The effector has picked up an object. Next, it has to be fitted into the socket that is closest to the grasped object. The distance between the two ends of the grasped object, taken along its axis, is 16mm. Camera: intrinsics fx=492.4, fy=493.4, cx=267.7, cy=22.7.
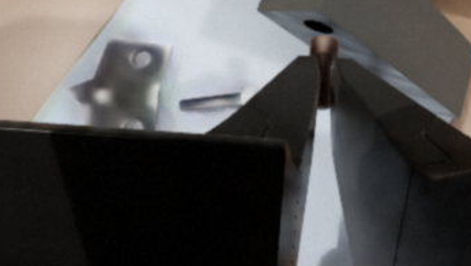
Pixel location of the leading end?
(324,40)
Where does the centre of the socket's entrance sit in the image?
(318,27)
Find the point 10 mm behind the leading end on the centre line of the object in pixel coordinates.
(322,80)
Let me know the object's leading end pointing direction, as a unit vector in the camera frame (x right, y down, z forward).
[0.09, -0.91, 0.40]
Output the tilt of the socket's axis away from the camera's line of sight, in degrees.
72°
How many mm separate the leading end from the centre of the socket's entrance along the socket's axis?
2.7 mm
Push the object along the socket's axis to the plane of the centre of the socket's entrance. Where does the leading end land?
(328,29)
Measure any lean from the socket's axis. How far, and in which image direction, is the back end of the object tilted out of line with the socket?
15° to the right
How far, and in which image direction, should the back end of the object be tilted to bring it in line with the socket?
15° to the left
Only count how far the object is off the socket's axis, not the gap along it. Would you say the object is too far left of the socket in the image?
No
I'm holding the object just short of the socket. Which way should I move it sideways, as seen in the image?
Left.
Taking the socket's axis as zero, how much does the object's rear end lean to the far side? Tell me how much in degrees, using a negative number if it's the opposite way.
-6
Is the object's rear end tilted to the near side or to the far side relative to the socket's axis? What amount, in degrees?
near side, 6°
